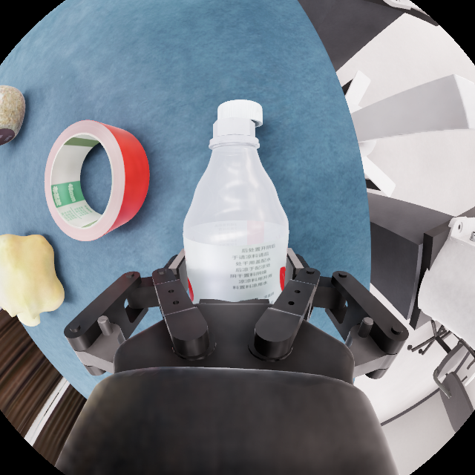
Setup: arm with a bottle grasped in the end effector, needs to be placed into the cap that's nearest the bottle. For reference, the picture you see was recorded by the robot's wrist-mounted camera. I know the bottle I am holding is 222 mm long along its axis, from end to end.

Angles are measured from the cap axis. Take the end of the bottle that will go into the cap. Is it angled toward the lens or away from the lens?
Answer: Away from the lens
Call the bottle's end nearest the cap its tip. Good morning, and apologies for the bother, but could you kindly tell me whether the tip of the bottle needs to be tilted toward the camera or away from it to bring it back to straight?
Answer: Toward
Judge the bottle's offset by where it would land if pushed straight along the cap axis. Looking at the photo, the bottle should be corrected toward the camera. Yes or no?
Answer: No
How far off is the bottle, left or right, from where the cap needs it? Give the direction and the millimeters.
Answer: 4.2 mm left
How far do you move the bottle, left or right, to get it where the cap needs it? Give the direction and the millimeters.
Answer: 4.2 mm right
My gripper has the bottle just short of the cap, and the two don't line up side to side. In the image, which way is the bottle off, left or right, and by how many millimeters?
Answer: Left, 4.2 mm
